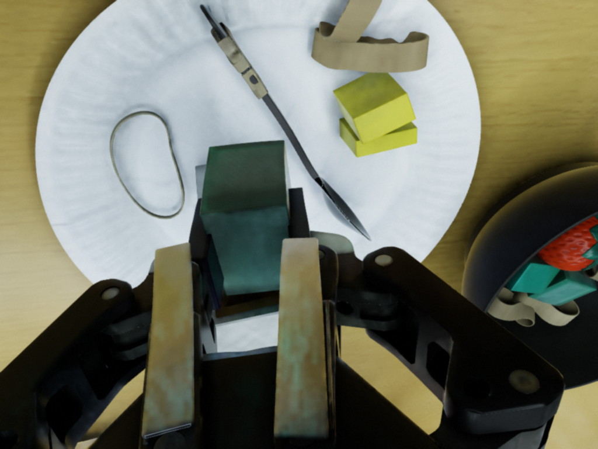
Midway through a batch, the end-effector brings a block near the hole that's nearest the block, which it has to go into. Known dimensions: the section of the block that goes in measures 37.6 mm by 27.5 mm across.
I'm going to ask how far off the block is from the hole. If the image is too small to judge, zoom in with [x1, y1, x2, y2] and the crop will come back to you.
[120, 120, 360, 360]
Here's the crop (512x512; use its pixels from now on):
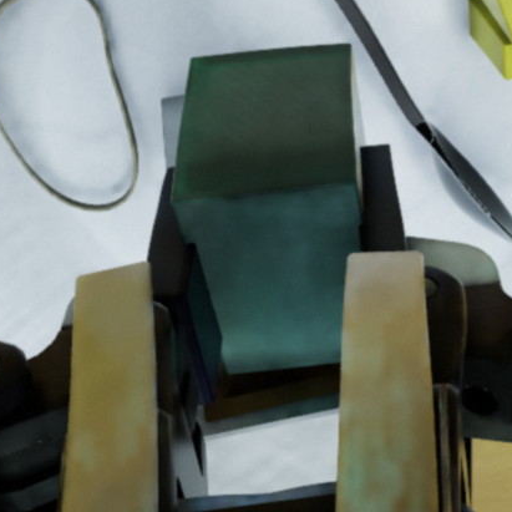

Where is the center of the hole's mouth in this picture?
[288, 308]

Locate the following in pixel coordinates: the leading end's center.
[305, 292]

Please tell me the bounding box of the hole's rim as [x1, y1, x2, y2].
[205, 231, 384, 398]

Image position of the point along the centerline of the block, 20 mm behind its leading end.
[287, 210]

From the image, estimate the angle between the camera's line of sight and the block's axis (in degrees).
45

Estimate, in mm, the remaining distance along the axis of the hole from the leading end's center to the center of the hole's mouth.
3 mm

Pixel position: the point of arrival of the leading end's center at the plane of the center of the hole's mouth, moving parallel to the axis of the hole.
[307, 304]

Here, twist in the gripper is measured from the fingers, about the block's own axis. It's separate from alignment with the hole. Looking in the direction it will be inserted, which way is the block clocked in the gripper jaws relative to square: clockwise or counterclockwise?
Clockwise

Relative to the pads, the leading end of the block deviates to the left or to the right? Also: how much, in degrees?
0°

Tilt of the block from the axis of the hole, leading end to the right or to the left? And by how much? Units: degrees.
2° right

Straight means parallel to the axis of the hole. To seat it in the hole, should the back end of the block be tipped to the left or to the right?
right

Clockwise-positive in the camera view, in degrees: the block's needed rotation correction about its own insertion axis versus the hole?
-10°

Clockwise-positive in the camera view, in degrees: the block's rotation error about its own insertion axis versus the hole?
10°

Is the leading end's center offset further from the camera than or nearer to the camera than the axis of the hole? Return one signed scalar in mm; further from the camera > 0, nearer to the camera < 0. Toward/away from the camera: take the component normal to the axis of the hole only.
0

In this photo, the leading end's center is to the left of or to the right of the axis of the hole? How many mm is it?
3 mm right

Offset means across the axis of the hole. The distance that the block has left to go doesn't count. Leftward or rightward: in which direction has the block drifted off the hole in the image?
Rightward

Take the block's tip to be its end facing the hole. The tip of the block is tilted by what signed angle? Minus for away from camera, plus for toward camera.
-4°

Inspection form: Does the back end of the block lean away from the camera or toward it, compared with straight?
The back end leans 4° toward the camera.
